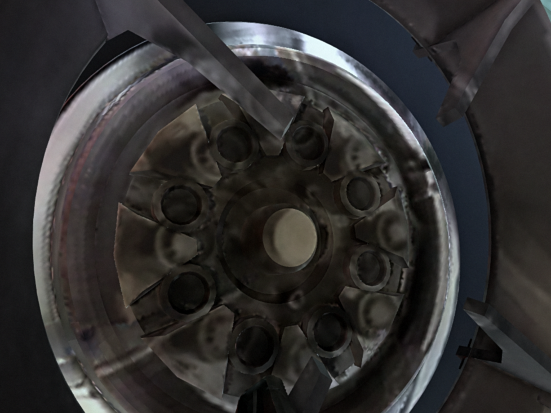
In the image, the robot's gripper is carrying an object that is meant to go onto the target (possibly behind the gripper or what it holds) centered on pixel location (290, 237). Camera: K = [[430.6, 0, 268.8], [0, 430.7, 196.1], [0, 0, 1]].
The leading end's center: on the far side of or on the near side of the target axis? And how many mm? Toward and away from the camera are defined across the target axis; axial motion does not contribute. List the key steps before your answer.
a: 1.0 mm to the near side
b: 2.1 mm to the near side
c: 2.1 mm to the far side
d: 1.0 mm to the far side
Leading end at x=311, y=227, target at x=290, y=237
Gap along the axis ≈ 19.0 mm
Pushed straight on, it lands at x=293, y=231
Its miss has a component of 4.3 px to the far side
Scale that way ≈ 2.05 px/mm
Offset = 4.3 / 2.05 = 2.1 mm
Answer: c
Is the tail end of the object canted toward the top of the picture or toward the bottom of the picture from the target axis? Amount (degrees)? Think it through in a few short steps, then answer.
Leading end at x=311, y=227
50 mm back along its center line: x=404, y=228
If it were straight, that would be at x=385, y=214
The difference has a component of 17.3 px toward the bottom of the picture
At about 3.33 px/mm, that's 17.3 / 3.33 = 5.2 mm
Its tail end leans asin(5.2 / 50) = 6° that way, so its leading end points toward the top of the picture
Answer: 6° down
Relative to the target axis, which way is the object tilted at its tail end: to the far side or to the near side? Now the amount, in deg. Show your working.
If it were straight, the object would be seen about 26° from end-on
It's seen about 34° from end-on
Its tail end leans 34 - 26 = 8° to the far side, so its leading end points to the near side
Answer: 8° to the far side
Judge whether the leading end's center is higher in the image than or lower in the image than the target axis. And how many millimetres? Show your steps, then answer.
Leading end at x=311, y=227, target at x=290, y=237
Gap along the axis ≈ 19.0 mm
Pushed straight on, it lands at x=293, y=231
Its miss has a component of 5.4 px toward the top of the picture
Scale that way ≈ 2.25 px/mm
Offset = 5.4 / 2.25 = 2.4 mm
Answer: 2.4 mm higher
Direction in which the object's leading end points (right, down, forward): [-0.48, 0.06, 0.88]
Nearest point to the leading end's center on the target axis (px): x=308, y=234
